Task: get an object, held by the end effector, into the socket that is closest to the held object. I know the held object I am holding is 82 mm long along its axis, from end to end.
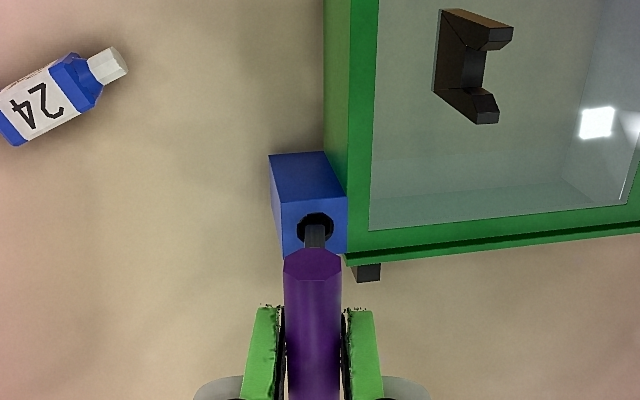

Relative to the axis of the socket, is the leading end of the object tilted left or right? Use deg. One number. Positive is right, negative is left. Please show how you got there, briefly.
Leading end at (315,230)
50 mm back along its center line: (314,308)
If it were straight, that would be at (342,308)
The difference has a component of 26.1 px left
At about 3.04 px/mm, that's 26.1 / 3.04 = 8.6 mm
Its rear end leans asin(8.6 / 50) = 10° that way, so its leading end points right
Answer: +10
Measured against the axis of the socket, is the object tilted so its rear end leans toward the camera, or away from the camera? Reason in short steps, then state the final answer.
Leading end at (315,230)
50 mm back along its center line: (314,308)
If it were straight, that would be at (342,308)
The difference has a component of 7.7 px toward the camera
At about 2.32 px/mm, that's 7.7 / 2.32 = 3.3 mm
Its rear end leans asin(3.3 / 50) = 4° that way, so its leading end points away from the camera
Answer: Toward
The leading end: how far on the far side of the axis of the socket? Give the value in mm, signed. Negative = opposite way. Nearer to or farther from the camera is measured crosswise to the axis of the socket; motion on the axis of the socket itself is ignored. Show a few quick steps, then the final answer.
Leading end at (315,230), socket at (315,229)
Gap along the axis ≈ 1.0 mm
Pushed straight in, it lands at (314,229)
Its miss has a component of 0.1 px away from the camera
Scale that way ≈ 2.03 px/mm
Offset = 0.1 / 2.03 = 0.0 mm
Answer: 0.0
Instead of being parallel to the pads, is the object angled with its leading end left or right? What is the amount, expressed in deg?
0 degrees
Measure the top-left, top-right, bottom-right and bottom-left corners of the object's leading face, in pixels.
(306,223), (323,223), (323,237), (306,237)
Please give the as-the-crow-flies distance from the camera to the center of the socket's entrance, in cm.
21.7 cm
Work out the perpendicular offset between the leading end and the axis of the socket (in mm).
0.3
